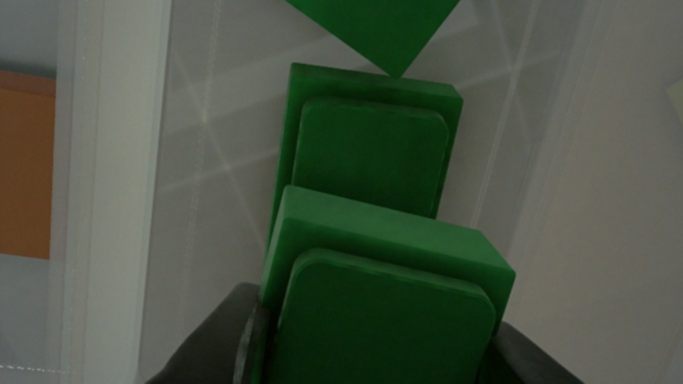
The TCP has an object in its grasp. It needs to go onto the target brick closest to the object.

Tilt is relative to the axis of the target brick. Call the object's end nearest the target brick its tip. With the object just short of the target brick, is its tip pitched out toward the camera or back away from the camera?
Back away from the camera
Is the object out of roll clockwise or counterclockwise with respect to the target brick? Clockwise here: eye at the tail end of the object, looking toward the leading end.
Clockwise
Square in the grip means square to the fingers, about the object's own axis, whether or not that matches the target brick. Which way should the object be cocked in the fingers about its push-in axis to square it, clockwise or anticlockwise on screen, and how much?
anticlockwise, 6°
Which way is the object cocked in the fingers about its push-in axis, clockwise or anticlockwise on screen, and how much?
clockwise, 6°
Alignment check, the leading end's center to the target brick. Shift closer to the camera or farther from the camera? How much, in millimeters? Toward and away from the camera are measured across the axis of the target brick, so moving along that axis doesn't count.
Farther, 5.2 mm
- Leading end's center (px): [359, 301]
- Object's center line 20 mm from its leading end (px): [372, 359]
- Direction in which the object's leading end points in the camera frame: [-0.08, -0.23, 0.97]
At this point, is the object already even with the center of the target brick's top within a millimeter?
No
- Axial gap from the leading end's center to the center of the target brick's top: 23.5 mm
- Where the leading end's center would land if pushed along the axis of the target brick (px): [346, 232]
